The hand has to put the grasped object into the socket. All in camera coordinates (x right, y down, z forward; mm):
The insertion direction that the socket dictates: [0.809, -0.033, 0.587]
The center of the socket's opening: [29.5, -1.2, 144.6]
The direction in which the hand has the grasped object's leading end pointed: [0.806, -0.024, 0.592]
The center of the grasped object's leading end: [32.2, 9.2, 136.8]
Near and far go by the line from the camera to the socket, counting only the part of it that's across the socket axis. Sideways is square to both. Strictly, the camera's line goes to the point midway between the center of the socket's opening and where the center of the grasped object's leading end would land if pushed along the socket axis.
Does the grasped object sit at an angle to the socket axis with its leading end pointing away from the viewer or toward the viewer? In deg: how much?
0°
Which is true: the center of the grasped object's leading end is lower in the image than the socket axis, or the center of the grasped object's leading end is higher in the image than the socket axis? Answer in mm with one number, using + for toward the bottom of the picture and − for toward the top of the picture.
11.0
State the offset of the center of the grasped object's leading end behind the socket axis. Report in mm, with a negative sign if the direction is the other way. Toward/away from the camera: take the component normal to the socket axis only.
-7.0
